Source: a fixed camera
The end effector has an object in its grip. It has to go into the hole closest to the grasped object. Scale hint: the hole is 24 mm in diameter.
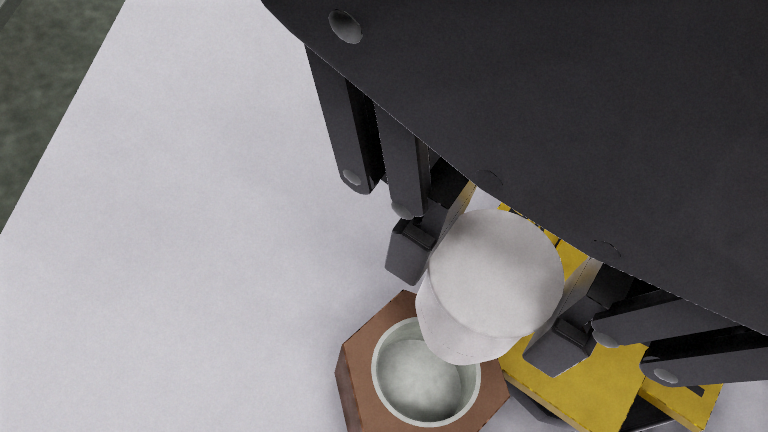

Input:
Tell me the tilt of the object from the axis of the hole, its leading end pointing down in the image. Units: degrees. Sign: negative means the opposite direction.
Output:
-0.6
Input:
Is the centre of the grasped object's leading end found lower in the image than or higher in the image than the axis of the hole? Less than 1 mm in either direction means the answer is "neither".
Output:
Higher
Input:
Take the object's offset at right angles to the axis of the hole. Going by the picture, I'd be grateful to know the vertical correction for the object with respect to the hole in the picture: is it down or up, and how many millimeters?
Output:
Down, 8 mm
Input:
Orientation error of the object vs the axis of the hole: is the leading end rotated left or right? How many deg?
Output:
Right, 1.2 degrees
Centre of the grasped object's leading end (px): (466, 314)
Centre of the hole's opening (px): (426, 369)
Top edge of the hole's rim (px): (425, 320)
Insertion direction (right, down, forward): [-0.13, 0.46, 0.88]
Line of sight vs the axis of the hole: 18.2 degrees
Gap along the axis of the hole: 16 mm
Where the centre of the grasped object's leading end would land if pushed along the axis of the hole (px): (450, 336)
